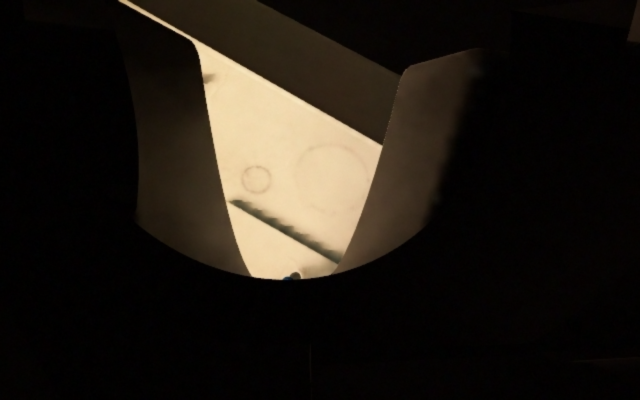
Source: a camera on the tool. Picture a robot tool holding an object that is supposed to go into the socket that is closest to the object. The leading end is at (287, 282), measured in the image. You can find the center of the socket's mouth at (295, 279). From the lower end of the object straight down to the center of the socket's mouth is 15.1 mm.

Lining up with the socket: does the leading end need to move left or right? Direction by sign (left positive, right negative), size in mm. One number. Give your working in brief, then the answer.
Leading end at (287, 282), socket at (295, 279)
Gap along the axis ≈ 15.1 mm
Pushed straight in, it lands at (287, 280)
Its miss has a component of 8.3 px left
Scale that way ≈ 1.5 px/mm
Offset = 8.3 / 1.5 = 5.5 mm
Answer: -5.5
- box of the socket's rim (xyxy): [289, 272, 302, 286]
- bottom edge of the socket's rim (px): (295, 286)
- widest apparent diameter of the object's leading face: 14 px
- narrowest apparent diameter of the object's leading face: 13 px
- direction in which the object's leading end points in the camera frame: [-0.16, 0.01, 0.99]
